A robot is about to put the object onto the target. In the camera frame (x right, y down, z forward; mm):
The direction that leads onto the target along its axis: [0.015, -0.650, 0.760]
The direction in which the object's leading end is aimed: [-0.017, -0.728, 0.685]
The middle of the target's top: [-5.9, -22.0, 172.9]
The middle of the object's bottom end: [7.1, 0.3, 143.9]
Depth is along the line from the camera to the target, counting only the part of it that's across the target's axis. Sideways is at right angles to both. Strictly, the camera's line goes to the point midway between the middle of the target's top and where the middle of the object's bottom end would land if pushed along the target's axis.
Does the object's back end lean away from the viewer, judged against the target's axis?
Yes
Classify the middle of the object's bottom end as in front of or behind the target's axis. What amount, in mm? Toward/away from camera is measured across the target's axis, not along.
2 mm in front
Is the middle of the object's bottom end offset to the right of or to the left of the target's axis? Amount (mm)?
13 mm right
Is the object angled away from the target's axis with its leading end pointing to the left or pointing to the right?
Left
